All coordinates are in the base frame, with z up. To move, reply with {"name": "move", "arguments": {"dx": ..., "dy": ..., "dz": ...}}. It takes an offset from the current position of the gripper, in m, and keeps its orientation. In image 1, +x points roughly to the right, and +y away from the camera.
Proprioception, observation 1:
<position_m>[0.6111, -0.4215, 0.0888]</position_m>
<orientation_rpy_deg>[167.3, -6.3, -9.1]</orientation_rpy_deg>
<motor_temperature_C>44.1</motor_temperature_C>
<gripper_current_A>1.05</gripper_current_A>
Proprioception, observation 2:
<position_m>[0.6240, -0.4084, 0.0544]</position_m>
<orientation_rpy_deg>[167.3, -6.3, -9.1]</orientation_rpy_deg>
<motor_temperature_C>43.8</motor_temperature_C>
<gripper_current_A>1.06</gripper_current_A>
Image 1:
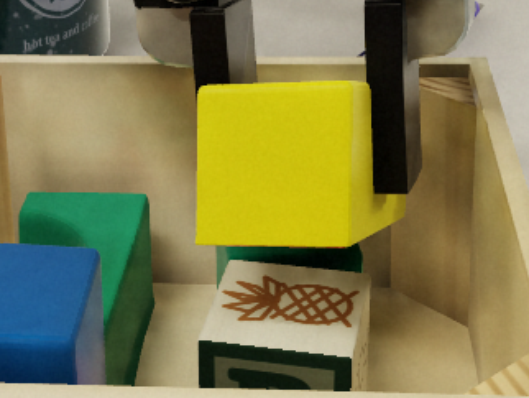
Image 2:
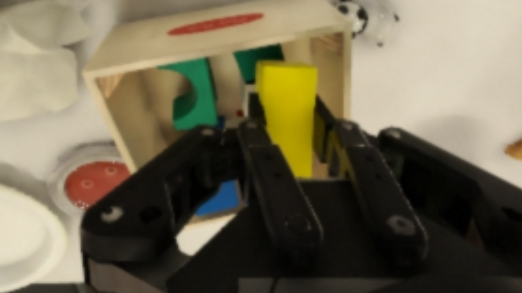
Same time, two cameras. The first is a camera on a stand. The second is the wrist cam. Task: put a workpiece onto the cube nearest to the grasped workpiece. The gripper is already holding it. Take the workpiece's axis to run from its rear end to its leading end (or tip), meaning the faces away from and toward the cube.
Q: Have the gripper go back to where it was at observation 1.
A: {"name": "move", "arguments": {"dx": -0.0129, "dy": -0.0131, "dz": 0.0344}}
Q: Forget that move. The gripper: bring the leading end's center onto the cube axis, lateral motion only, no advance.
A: {"name": "move", "arguments": {"dx": -0.0042, "dy": -0.0046, "dz": 0.0000}}
